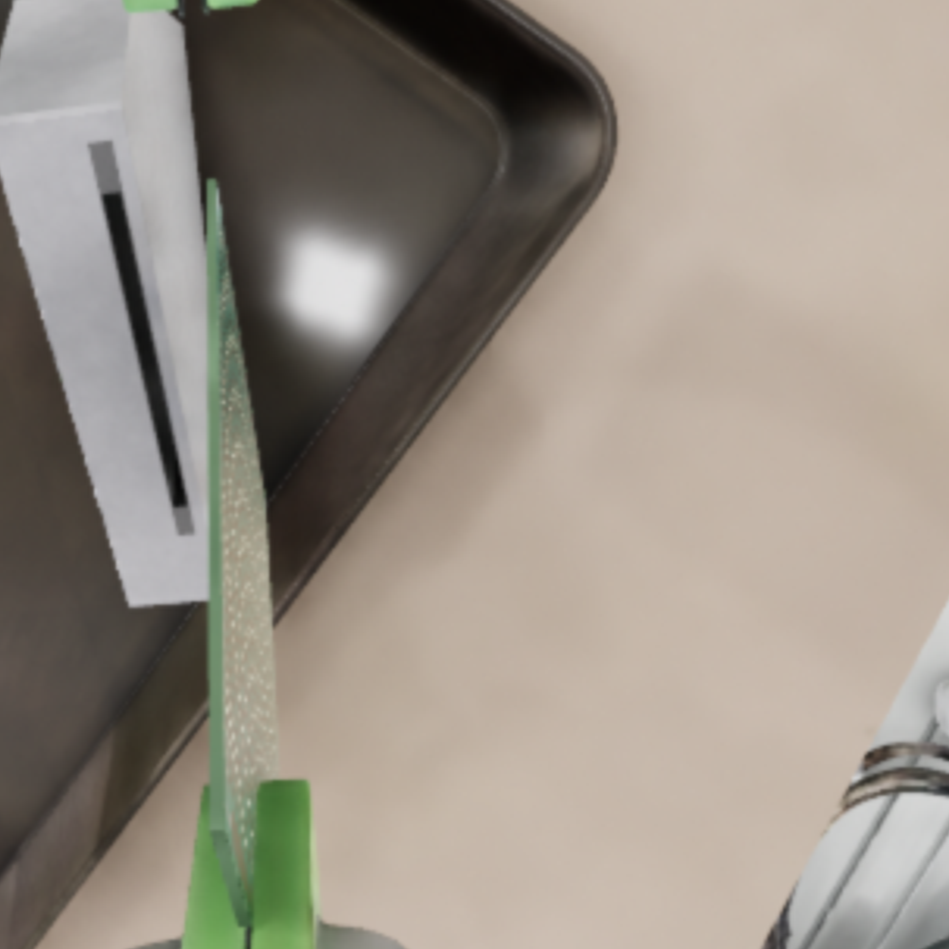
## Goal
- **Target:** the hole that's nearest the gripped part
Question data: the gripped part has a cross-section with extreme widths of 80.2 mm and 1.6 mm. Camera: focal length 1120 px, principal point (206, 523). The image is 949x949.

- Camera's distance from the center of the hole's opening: 23.0 cm

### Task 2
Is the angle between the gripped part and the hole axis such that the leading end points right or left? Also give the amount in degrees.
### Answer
Left, 0.1°
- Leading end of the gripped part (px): (240, 362)
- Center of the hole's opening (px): (150, 370)
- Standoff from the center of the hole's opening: 5 mm
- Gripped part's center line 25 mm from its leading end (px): (243, 450)

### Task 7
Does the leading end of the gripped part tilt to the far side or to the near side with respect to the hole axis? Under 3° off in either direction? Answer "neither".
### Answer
neither

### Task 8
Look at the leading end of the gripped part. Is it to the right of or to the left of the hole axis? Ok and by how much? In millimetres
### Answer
Right, 18 mm

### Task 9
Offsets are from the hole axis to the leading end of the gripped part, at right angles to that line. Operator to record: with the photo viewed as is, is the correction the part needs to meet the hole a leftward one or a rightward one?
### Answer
Leftward
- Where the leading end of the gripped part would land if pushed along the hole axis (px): (239, 345)
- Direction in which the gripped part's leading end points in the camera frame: [0.00, -0.73, 0.68]

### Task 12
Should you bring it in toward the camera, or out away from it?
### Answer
Out away from it

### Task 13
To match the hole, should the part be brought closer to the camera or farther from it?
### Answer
Farther
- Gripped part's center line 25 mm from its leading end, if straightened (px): (242, 452)
